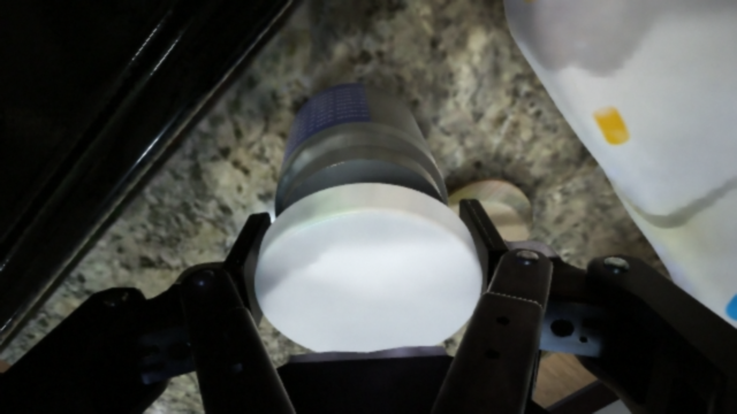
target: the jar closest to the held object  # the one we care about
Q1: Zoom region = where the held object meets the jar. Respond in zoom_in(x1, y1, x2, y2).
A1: zoom_in(190, 64, 540, 414)
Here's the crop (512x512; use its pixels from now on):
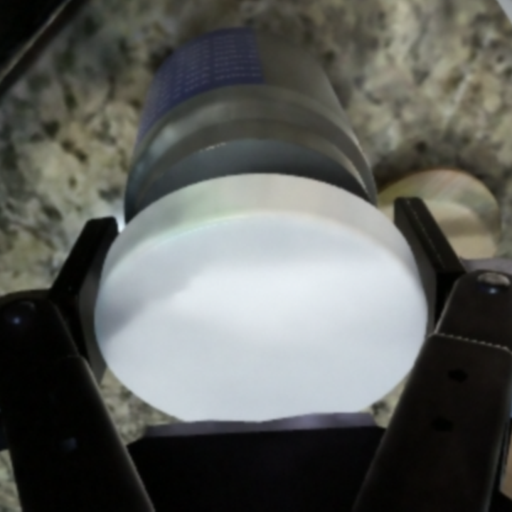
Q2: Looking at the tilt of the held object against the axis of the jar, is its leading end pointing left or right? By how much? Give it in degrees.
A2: 3.2 deg right
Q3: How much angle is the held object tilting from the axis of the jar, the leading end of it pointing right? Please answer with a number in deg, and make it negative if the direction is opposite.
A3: 3.2
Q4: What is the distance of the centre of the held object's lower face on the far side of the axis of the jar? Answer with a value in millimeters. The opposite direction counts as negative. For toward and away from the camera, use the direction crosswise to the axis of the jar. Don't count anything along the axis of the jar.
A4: 0.4
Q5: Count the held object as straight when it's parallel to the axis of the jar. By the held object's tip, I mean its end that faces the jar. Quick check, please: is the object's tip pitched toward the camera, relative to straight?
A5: Yes
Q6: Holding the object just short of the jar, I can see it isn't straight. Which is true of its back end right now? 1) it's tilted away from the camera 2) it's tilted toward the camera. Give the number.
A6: 1
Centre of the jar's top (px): (255, 255)
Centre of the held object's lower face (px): (260, 300)
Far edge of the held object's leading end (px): (269, 394)
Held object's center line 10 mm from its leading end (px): (261, 338)
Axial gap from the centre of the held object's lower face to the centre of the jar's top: 15.9 mm
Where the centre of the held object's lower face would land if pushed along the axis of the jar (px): (256, 256)
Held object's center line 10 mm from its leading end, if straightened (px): (263, 333)
